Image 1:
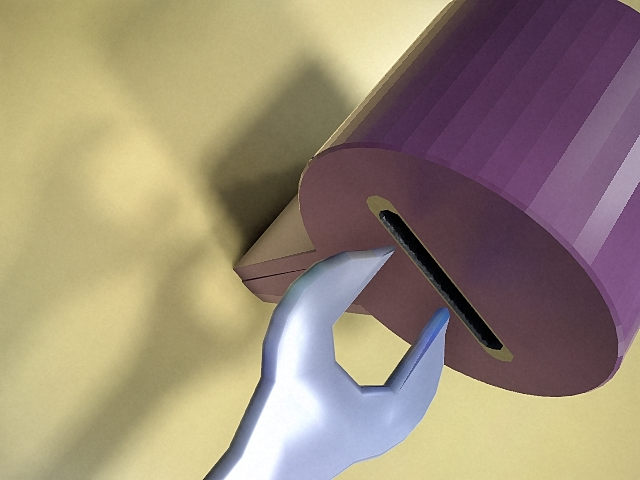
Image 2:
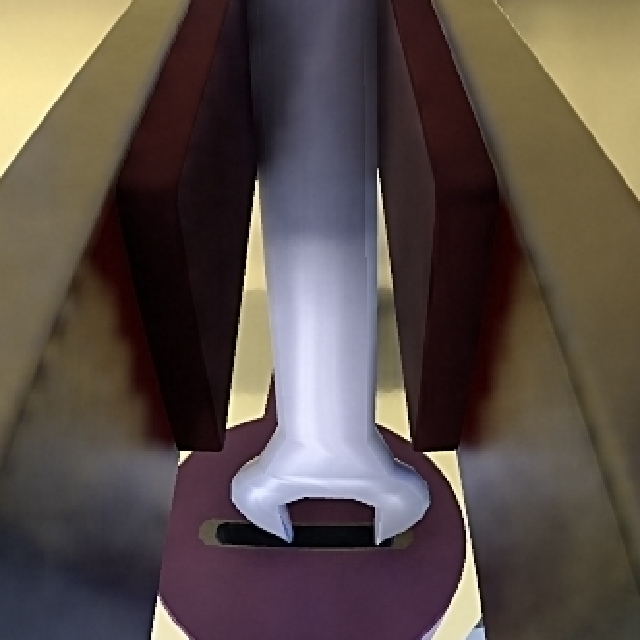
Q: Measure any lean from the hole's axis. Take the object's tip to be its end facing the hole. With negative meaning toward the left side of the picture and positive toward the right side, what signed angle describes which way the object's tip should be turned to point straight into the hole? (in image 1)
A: -3°

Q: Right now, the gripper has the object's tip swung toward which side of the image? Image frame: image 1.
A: Right

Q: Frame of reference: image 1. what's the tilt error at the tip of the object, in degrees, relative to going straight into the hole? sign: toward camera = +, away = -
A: +5°

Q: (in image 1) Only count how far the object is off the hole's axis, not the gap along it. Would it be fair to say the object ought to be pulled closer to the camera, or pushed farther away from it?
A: pushed

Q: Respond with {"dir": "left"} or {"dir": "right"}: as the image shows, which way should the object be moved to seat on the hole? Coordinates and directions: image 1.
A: {"dir": "right"}

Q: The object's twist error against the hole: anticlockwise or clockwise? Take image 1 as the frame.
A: The twist error is clockwise.

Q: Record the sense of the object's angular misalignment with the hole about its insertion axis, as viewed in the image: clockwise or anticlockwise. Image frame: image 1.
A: clockwise

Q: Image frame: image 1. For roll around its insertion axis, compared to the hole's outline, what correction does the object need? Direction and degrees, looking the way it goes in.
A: Counterclockwise 3°
